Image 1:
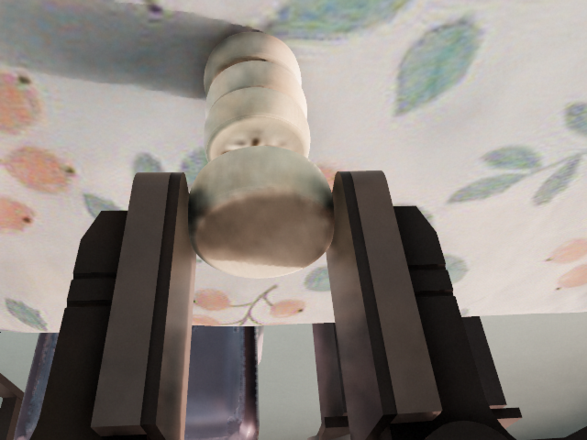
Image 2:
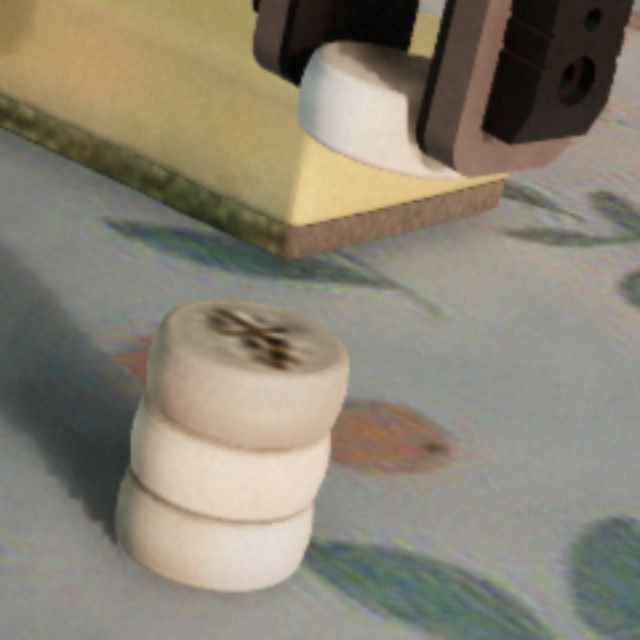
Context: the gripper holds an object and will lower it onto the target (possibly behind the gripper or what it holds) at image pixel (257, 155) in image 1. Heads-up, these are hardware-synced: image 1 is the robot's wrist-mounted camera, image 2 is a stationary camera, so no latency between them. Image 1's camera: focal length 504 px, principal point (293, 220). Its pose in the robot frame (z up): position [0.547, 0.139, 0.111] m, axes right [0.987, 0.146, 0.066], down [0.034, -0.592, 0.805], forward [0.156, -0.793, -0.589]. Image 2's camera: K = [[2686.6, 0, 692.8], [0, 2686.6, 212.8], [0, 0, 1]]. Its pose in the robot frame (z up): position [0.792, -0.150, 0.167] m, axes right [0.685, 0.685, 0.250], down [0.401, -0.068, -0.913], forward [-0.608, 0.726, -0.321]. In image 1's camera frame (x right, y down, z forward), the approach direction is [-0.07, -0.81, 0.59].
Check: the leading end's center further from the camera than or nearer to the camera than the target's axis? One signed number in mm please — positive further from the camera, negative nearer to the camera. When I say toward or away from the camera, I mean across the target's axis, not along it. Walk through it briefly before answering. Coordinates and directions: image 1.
Image 1: leading end at (260, 194), target at (257, 155)
Image 2: leading end at (386, 146), target at (256, 336)
Let g be the gap along the axis, d the offset away from image 1's camera, and s the offset to the right in image 1
s ≈ 0.3 mm
In image 1 it looks 6.8 mm out along the axis: 0.72 g + 0.69 d = 6.8
In image 2 it looks 26.9 mm out along the axis: 0.92 g - 0.29 d - 0.27 s = 26.9
Solving: g = 24.4 mm, d = -15.6 mm
So: -15.6
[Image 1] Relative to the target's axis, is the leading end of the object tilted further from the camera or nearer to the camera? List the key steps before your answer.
If it were straight, the object would be seen about 51° from end-on
It's seen about 46° from end-on
Its rear end leans 51 - 46 = 5° nearer to the camera, so its leading end points further from the camera
So: Further
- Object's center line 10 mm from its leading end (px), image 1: (262, 239)
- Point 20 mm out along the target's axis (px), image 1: (260, 226)
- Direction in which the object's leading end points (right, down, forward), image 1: [-0.07, -0.76, 0.65]
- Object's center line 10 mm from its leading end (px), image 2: (407, 73)
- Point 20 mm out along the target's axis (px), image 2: (288, 190)
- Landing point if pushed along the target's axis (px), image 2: (346, 319)
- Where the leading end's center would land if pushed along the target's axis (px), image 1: (257, 101)
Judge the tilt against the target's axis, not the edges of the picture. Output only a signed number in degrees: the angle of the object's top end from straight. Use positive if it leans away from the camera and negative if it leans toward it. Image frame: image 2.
3
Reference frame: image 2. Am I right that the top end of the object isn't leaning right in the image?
No
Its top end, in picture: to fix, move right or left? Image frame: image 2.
left
